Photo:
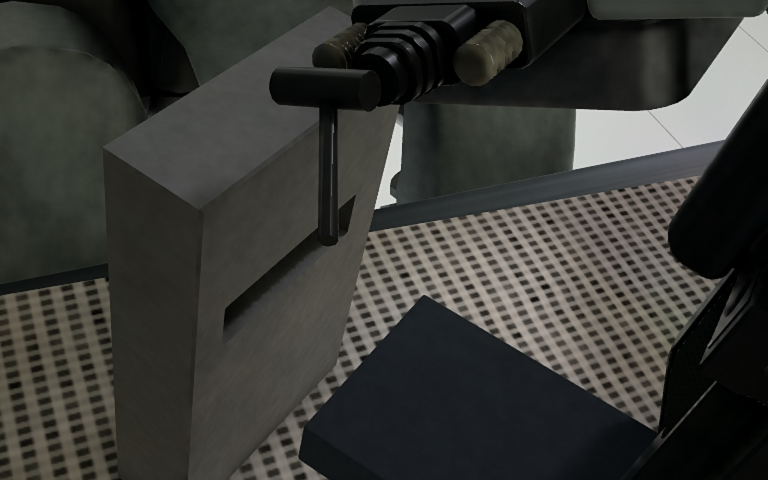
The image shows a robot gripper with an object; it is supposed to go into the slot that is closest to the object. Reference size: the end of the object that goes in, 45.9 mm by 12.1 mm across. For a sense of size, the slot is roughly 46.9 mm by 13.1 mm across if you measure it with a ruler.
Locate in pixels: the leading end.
(363, 371)
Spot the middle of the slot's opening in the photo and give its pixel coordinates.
(292, 266)
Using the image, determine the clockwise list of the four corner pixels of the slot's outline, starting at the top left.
(225, 308), (356, 193), (347, 232), (221, 347)
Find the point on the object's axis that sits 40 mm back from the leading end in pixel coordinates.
(523, 477)
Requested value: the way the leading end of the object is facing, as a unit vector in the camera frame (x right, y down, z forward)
[-0.82, -0.50, 0.28]
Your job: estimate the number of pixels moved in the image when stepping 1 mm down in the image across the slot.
4.5
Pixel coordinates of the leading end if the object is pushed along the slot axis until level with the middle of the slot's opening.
(265, 305)
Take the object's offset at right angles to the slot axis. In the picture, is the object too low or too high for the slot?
It's too low in the picture.
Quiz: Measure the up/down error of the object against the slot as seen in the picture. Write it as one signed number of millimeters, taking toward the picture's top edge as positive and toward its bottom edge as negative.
-10.5 mm
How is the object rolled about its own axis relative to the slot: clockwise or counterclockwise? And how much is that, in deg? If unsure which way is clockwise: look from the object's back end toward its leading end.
counterclockwise, 1°
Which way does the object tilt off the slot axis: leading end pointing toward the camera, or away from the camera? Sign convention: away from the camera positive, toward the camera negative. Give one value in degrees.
0
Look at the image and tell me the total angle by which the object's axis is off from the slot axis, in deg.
1°
